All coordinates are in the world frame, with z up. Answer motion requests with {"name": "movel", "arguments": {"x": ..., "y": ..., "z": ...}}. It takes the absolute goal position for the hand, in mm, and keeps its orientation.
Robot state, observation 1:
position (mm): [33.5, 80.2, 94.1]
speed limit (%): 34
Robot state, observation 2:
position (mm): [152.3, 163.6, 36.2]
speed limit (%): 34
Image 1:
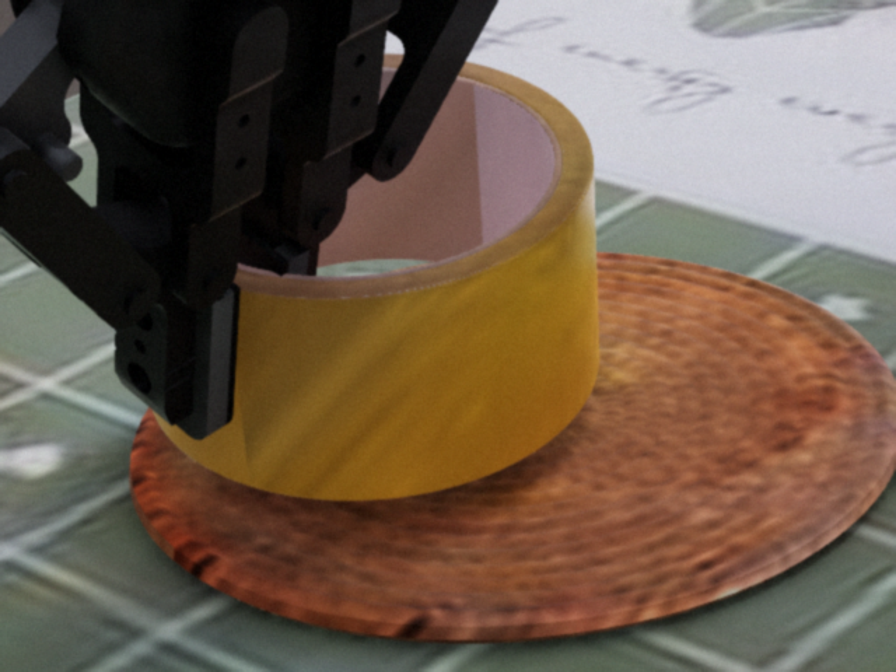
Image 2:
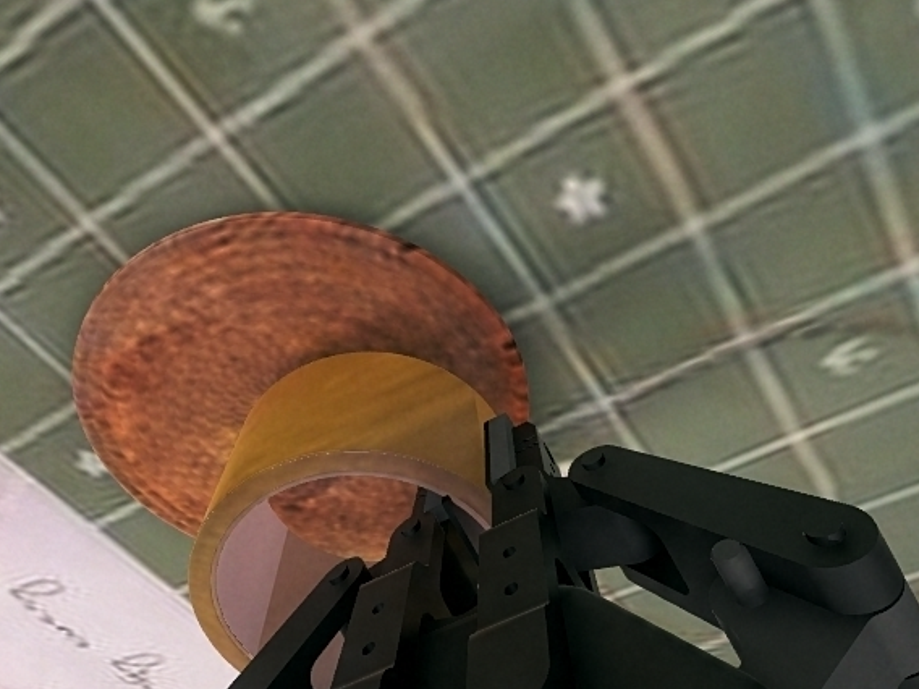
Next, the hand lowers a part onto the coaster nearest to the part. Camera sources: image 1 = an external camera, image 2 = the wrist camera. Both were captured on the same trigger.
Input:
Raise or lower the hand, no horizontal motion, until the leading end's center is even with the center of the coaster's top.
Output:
{"name": "movel", "arguments": {"x": 152.3, "y": 163.6, "z": 24.7}}
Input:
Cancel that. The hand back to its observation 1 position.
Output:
{"name": "movel", "arguments": {"x": 33.5, "y": 80.2, "z": 94.1}}
